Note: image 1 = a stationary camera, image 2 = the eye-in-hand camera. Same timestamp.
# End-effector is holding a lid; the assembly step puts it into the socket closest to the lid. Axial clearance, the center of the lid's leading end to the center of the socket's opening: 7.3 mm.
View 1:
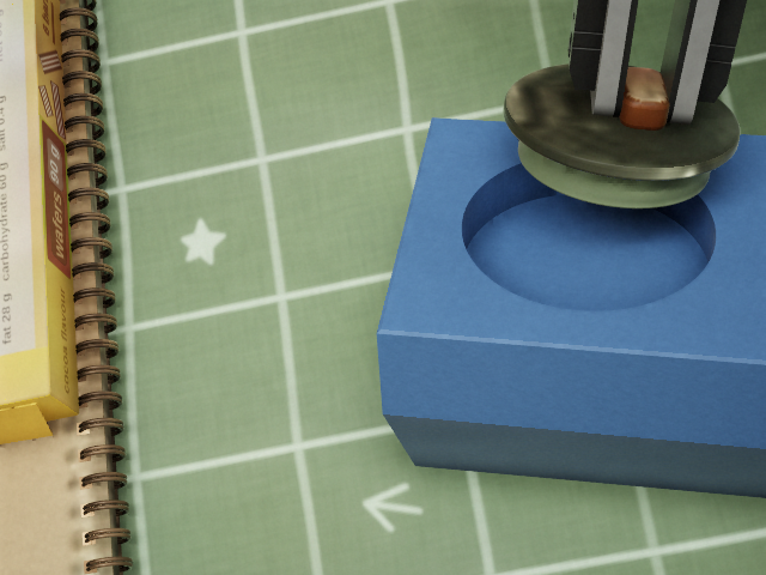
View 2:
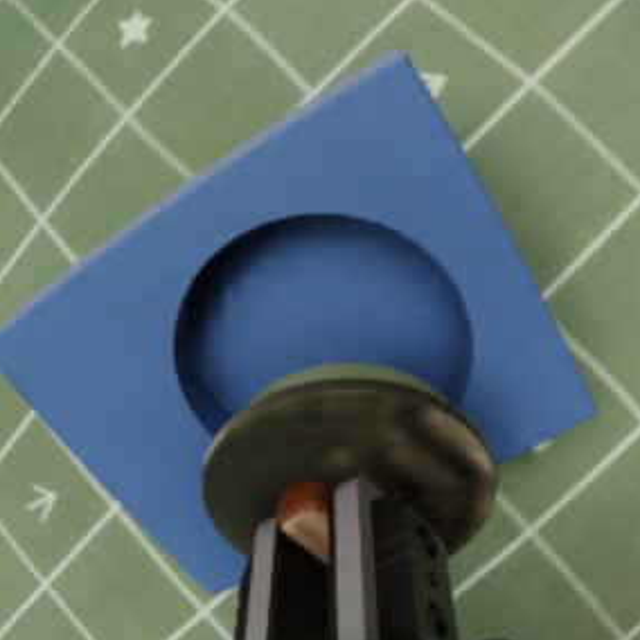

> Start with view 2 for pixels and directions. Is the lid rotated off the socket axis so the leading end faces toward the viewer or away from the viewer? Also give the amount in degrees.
toward, 10°
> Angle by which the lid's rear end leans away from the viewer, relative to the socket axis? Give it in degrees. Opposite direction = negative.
10
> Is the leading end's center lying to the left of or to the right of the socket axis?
right
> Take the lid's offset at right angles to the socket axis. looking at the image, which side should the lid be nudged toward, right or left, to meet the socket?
left
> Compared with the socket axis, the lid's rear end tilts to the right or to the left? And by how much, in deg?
0°
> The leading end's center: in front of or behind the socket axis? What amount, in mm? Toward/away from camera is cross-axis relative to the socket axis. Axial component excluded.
behind, 18.2 mm
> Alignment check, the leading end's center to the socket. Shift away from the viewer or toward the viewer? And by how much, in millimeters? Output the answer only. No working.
toward, 18.2 mm
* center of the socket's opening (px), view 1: (587, 226)
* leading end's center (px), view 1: (612, 161)
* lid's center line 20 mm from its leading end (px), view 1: (625, 90)
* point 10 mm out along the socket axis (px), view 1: (589, 194)
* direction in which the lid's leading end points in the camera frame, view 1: [-0.07, 0.83, 0.55]
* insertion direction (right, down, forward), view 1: [0.05, 0.75, 0.66]
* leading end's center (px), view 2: (349, 453)
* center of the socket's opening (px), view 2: (322, 360)
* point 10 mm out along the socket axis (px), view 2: (321, 384)
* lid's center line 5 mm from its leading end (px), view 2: (349, 470)
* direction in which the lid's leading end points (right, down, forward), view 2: [0.02, -0.63, 0.78]
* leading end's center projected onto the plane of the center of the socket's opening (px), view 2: (348, 434)
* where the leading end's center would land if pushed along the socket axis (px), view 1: (611, 183)
